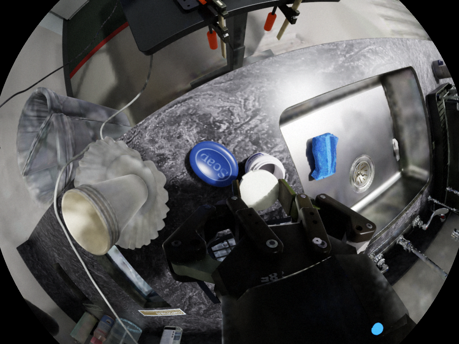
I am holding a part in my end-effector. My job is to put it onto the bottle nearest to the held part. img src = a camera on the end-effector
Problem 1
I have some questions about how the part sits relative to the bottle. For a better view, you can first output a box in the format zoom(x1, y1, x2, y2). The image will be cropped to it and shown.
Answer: zoom(210, 130, 310, 230)
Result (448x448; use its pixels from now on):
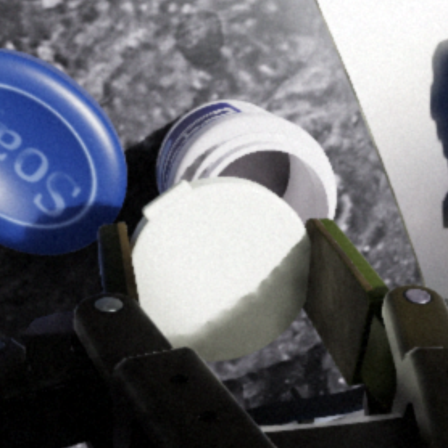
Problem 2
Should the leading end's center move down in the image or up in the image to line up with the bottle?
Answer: up
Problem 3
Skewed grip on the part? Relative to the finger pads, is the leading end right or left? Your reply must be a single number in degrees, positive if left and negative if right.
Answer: 0
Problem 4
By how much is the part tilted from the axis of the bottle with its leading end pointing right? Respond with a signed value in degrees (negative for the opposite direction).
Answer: -2
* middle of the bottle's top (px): x=266, y=214
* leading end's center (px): x=216, y=265
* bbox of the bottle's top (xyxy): [196, 143, 333, 281]
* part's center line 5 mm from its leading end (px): x=221, y=273
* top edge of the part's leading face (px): x=221, y=175
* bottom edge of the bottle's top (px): x=262, y=282
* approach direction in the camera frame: [0.00, -0.21, 0.98]
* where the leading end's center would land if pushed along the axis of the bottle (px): x=204, y=242
